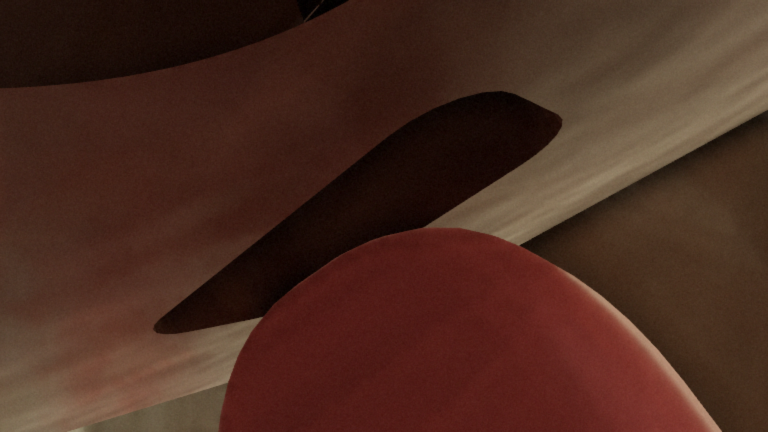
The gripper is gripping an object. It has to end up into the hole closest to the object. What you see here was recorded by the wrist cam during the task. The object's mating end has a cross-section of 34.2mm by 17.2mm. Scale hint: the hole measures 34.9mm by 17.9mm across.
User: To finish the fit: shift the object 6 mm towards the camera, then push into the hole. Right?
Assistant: Not yet. Swing the object's rear end 9.7 deg away from the camera, pivoting on its leading end. Roll it 10.4 deg counterclockwise, as seen from its rear end. Then make that move, and push it straight in.
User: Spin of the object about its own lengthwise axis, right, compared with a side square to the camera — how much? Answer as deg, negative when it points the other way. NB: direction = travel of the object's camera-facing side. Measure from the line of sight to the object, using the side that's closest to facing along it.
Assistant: -27.7
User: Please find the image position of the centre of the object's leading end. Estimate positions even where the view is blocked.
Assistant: (360, 278)
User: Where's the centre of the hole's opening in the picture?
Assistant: (345, 239)
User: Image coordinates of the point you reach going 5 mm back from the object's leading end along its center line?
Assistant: (382, 330)
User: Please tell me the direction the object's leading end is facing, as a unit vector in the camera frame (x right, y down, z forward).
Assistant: [-0.38, -0.81, 0.45]
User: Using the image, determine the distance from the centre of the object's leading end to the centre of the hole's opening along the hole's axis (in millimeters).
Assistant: 2 mm
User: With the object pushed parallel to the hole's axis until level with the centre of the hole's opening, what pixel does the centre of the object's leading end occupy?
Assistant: (352, 257)
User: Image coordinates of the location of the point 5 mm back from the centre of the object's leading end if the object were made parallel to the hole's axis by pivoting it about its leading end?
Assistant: (383, 332)
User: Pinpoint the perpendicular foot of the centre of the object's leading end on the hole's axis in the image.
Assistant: (354, 263)
